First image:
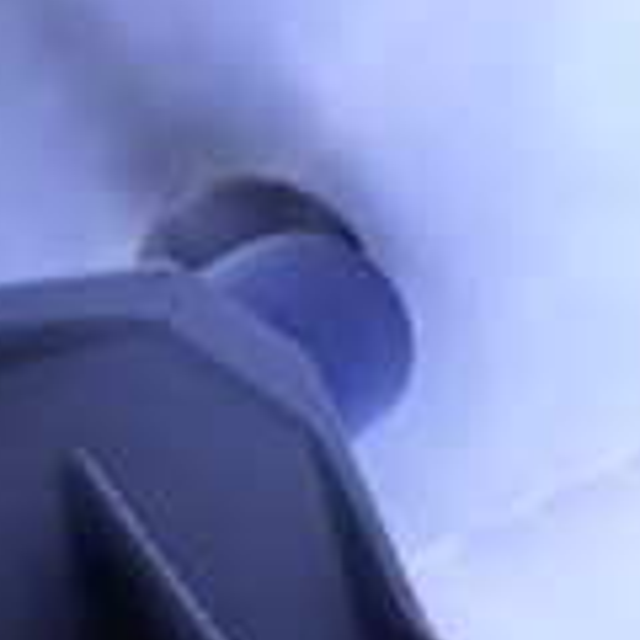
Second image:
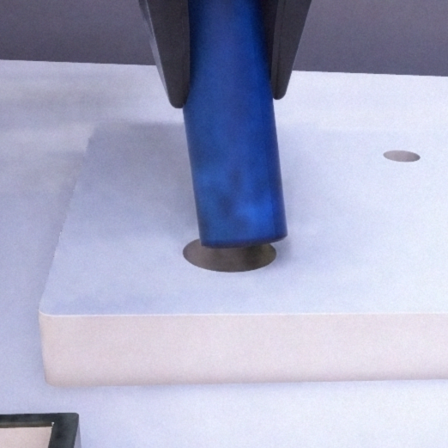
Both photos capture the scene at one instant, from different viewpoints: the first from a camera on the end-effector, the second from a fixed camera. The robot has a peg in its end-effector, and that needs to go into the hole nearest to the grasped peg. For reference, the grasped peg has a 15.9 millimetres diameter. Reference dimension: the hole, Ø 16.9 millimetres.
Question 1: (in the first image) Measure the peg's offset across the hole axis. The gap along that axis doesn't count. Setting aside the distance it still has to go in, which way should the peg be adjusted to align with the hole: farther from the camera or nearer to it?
Nearer
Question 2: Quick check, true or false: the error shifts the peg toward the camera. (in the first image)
False
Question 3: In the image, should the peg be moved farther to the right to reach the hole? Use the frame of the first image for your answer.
No
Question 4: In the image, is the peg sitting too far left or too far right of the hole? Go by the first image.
Right
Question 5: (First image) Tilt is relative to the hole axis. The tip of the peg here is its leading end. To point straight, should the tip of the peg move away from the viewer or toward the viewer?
toward
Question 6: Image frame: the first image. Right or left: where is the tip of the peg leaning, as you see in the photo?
right
